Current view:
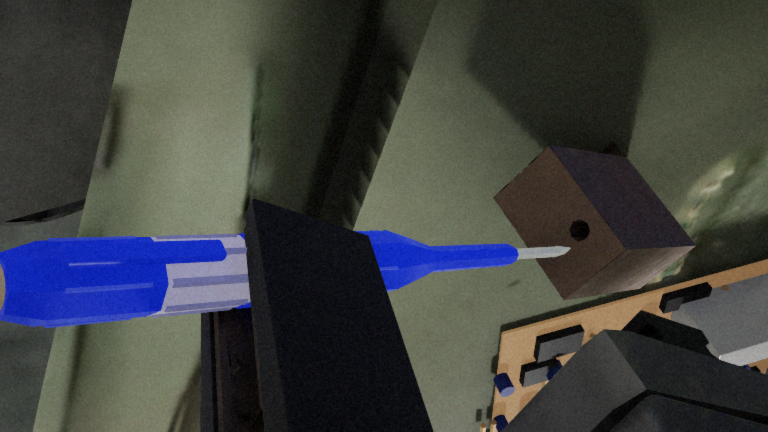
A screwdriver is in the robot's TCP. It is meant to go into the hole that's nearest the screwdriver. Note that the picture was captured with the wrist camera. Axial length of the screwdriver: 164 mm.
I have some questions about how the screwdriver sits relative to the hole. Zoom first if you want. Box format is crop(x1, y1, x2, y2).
crop(510, 180, 650, 320)
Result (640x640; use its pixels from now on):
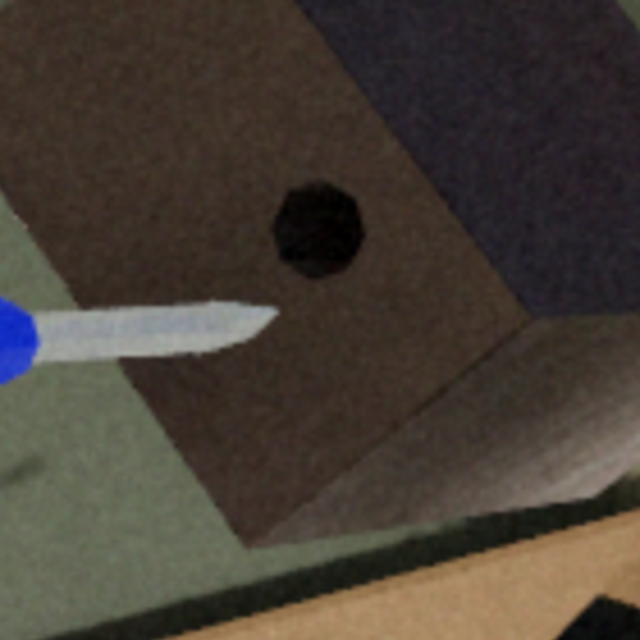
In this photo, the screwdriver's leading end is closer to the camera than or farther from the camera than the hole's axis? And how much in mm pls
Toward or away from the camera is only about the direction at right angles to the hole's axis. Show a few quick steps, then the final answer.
Leading end at [266, 323], hole at [317, 230]
Gap along the axis ≈ 15.3 mm
Pushed straight in, it lands at [370, 318]
Its miss has a component of 49.3 px closer to the camera
Scale that way ≈ 13.87 px/mm
Offset = 49.3 / 13.87 = 3.6 mm
Answer: closer, 3.6 mm
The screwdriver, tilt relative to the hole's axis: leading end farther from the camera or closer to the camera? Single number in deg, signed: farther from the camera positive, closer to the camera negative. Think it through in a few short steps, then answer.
If it were straight, the screwdriver would be seen about 26° from end-on
It's seen about 33° from end-on
Its tail end leans 33 - 26 = 7° farther from the camera, so its leading end points closer to the camera
Answer: -7
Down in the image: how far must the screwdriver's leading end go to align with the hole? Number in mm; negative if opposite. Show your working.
Leading end at [266, 323], hole at [317, 230]
Gap along the axis ≈ 15.3 mm
Pushed straight in, it lands at [370, 318]
Its miss has a component of 89.6 px down in the image
Scale that way ≈ 14.92 px/mm
Offset = 89.6 / 14.92 = 6.0 mm
Answer: -6.0
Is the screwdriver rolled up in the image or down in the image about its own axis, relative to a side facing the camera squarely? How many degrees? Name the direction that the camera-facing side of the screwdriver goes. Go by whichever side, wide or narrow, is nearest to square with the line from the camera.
up, 34°
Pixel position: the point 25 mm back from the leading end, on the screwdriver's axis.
[30, 338]
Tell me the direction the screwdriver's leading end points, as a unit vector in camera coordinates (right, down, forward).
[0.71, -0.01, 0.70]
